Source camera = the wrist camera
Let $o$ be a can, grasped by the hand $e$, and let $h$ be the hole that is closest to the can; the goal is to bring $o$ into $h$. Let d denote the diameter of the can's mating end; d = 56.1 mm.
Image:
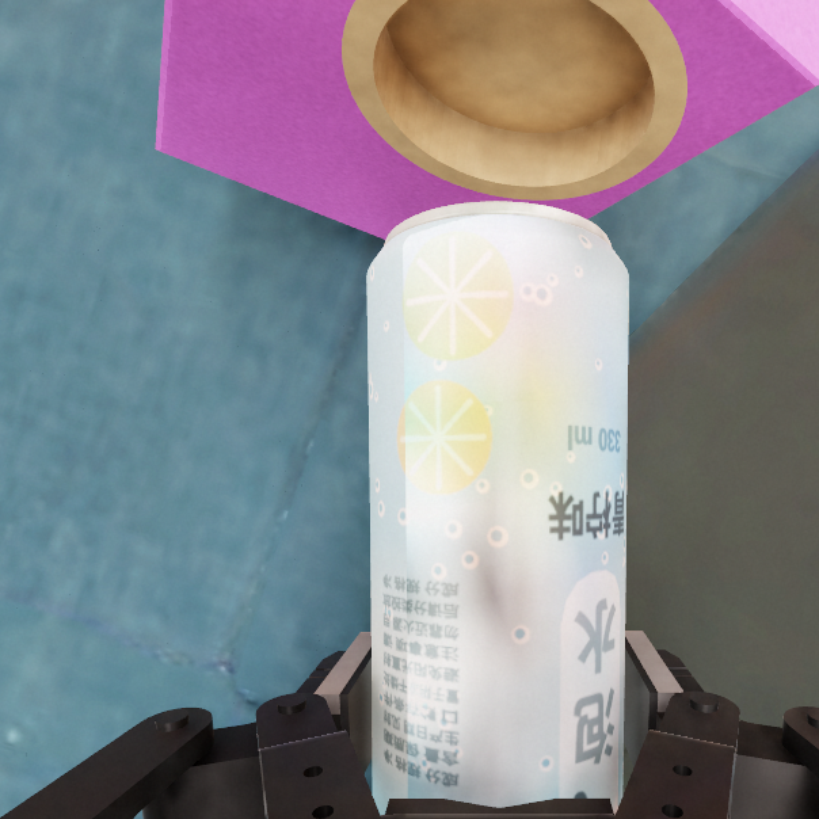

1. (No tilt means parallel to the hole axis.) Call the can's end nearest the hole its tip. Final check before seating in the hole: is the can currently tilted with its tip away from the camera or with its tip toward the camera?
It is tilted with its tip 4° toward the camera.
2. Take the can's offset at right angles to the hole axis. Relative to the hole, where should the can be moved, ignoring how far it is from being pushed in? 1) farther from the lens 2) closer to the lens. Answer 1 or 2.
1
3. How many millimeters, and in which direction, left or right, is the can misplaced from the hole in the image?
1.1 mm, right
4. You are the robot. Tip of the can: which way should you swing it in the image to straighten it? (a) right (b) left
a
